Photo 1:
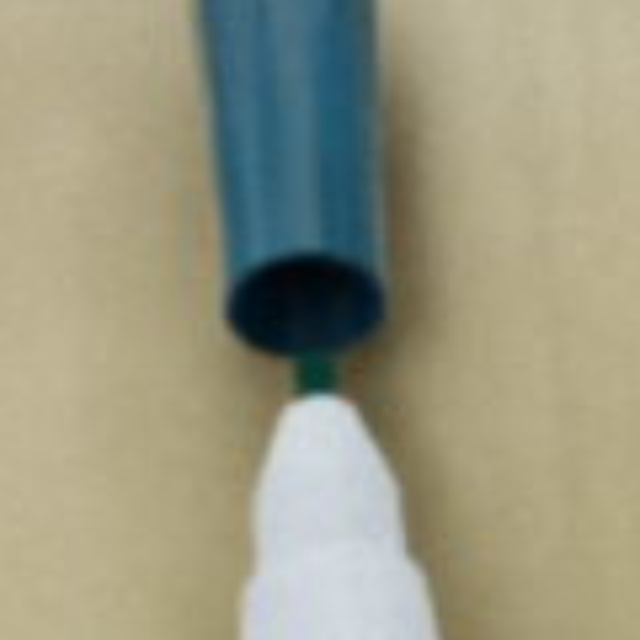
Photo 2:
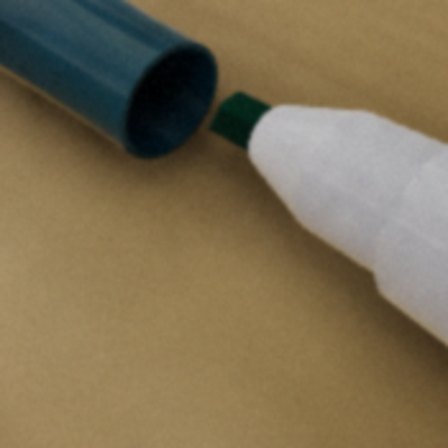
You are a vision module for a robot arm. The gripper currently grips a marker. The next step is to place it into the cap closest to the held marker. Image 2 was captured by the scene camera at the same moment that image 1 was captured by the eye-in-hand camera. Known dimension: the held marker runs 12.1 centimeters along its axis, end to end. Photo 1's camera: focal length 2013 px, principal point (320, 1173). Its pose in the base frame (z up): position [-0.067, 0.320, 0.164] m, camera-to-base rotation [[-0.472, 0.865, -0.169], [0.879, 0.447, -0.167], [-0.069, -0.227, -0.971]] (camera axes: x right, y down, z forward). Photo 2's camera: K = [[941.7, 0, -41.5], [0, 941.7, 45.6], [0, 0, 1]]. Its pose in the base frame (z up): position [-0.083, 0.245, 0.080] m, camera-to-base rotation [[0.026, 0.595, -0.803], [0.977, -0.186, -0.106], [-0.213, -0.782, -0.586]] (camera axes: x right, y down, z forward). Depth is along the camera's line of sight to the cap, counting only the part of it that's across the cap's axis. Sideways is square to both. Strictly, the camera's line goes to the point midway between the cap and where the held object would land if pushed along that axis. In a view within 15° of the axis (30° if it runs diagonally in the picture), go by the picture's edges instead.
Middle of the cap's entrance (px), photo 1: (305, 307)
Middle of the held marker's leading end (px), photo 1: (313, 353)
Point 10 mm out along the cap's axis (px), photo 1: (313, 406)
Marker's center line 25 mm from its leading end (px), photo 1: (334, 604)
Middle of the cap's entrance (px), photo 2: (171, 102)
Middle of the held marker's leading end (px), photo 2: (214, 111)
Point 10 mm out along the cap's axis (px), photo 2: (240, 145)
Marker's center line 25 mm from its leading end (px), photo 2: (437, 231)
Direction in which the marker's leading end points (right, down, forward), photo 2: [-0.53, -0.35, 0.77]
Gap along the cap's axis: 6.2 mm
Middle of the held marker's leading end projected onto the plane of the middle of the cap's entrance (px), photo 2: (172, 86)
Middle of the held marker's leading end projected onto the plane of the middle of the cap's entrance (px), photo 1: (308, 291)

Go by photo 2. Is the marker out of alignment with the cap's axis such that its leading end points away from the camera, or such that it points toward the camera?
Away

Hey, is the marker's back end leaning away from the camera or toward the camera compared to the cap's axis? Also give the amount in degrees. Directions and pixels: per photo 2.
Toward, 2.3°

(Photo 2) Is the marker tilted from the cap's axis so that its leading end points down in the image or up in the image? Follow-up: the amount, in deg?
Down, 2.4°

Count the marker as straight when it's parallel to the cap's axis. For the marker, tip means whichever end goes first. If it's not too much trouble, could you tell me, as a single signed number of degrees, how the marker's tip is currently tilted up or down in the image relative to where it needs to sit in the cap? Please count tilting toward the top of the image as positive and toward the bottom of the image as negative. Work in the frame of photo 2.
-2.4°

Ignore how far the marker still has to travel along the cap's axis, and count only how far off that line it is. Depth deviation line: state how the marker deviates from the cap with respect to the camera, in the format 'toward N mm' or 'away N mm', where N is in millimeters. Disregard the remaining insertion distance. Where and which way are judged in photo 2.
toward 1.4 mm

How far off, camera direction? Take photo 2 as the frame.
1.4 mm too close to the camera.

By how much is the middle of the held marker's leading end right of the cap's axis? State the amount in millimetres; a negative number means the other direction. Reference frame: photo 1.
0.4
